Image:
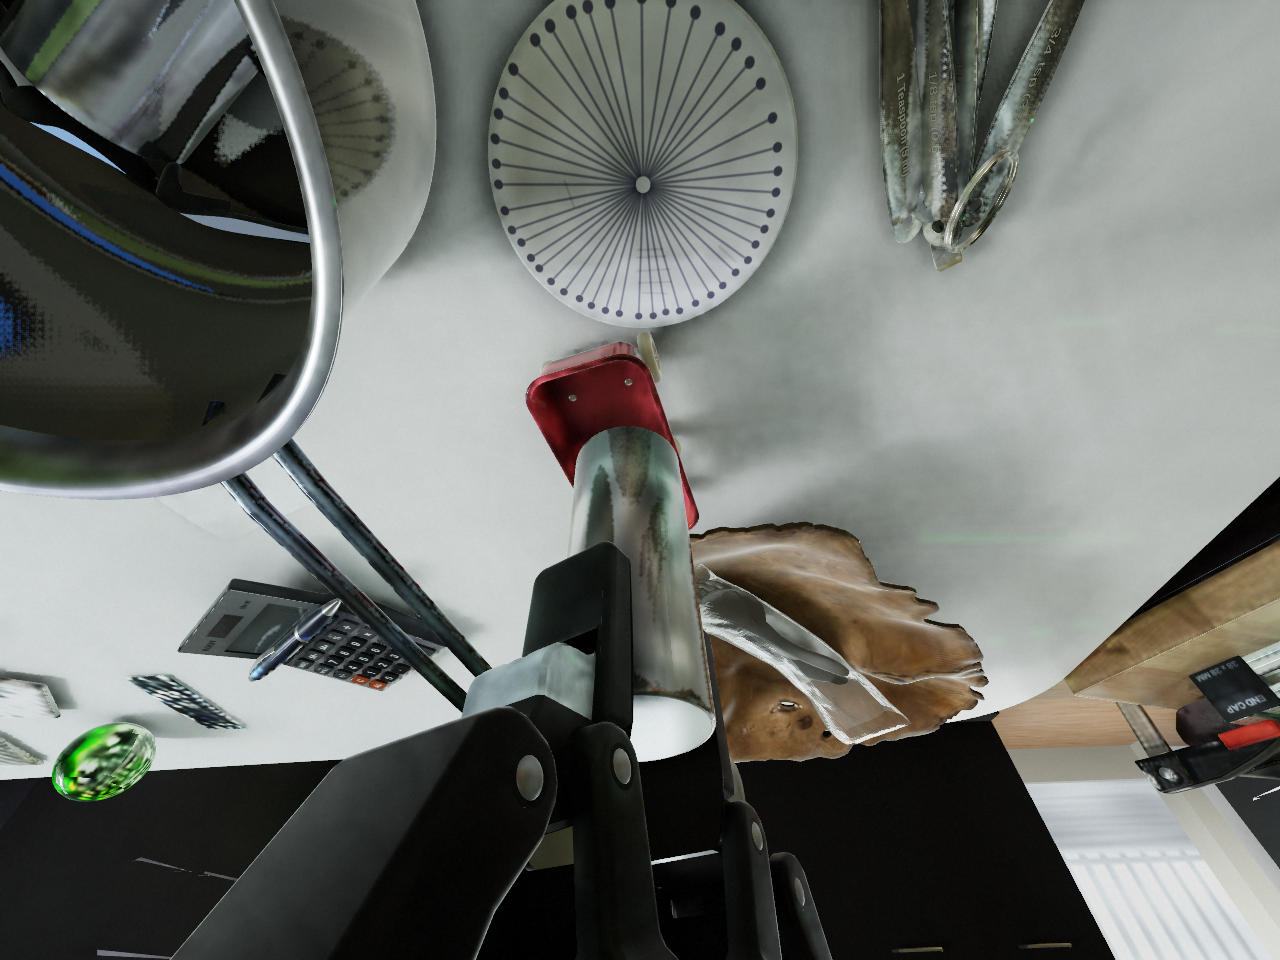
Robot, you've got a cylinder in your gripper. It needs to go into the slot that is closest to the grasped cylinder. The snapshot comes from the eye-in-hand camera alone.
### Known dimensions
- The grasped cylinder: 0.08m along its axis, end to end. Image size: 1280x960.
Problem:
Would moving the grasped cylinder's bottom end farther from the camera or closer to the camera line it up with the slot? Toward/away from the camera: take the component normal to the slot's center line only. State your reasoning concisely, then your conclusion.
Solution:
Leading end at (627, 467), slot at (621, 467)
Gap along the axis ≈ 38.1 mm
Pushed straight in, it lands at (627, 399)
Its miss has a component of 67.4 px closer to the camera
Scale that way ≈ 2.02 px/mm
Offset = 67.4 / 2.02 = 33.4 mm
Final answer: farther

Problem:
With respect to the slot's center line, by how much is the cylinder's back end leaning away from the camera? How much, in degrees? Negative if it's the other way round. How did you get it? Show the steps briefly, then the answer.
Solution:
Leading end at (627, 467)
50 mm back along its center line: (630, 600)
If it were straight, that would be at (628, 604)
The difference has a component of 3.4 px closer to the camera
At about 2.36 px/mm, that's 3.4 / 2.36 = 1.4 mm
Its back end leans asin(1.4 / 50) = 2° that way, so its leading end points farther from the camera
Final answer: -2

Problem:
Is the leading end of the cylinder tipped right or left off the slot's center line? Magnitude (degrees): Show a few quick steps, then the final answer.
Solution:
Leading end at (627, 467)
50 mm back along its center line: (630, 600)
If it were straight, that would be at (628, 604)
The difference has a component of 2.2 px right
At about 4.16 px/mm, that's 2.2 / 4.16 = 0.5 mm
Its back end leans asin(0.5 / 50) = 1° that way, so its leading end points left
Final answer: left, 1°

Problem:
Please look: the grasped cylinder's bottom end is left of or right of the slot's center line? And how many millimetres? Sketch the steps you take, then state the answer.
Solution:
Leading end at (627, 467), slot at (621, 467)
Gap along the axis ≈ 38.1 mm
Pushed straight in, it lands at (627, 399)
Its miss has a component of 5.3 px right
Scale that way ≈ 2.54 px/mm
Offset = 5.3 / 2.54 = 2.1 mm
Final answer: right, 2.1 mm

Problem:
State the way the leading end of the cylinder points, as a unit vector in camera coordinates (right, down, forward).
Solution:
[-0.03, -0.66, 0.75]
